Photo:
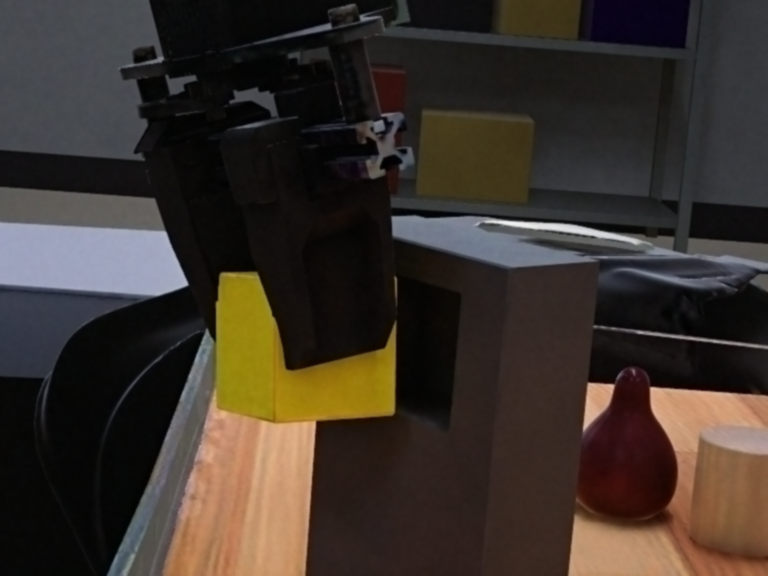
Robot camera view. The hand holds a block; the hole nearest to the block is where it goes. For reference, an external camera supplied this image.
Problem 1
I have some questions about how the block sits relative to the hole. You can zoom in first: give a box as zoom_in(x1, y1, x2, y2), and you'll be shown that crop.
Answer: zoom_in(190, 130, 580, 520)
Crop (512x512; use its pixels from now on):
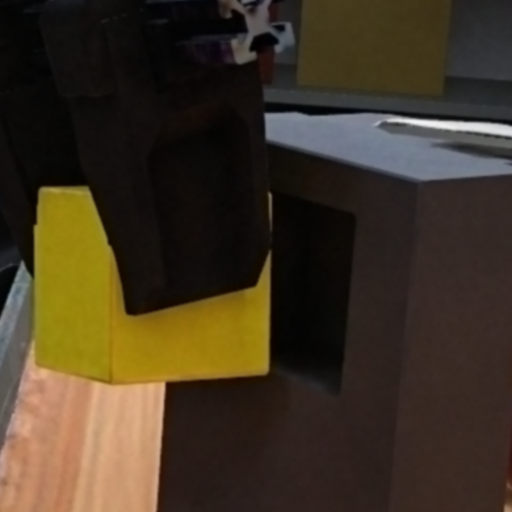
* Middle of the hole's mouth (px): (290,287)
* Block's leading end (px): (227,276)
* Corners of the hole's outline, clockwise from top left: (242,181), (356,214), (340,398), (229,355)
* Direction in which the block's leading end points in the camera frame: [0.85, -0.02, 0.52]
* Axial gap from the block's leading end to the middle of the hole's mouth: 6.0 mm
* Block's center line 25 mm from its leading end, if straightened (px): (105,289)
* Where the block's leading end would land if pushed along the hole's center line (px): (255,273)

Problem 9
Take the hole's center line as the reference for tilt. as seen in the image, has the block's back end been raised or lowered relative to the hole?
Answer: it's been raised.

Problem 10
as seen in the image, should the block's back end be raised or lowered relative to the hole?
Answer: it should be lowered.

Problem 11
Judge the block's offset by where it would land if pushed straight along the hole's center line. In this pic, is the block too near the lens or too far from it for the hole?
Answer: Too far

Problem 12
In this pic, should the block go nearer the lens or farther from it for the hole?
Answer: Nearer

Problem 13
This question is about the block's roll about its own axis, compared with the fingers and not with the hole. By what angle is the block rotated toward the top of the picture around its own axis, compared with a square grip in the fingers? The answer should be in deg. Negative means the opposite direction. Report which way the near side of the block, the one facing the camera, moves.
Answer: -1

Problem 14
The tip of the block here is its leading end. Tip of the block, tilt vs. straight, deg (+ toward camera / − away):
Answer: 8°

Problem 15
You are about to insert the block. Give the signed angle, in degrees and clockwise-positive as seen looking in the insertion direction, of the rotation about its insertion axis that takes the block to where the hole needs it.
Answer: +8°

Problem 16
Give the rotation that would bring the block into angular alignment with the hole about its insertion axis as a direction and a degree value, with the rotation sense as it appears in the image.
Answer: clockwise 8 deg
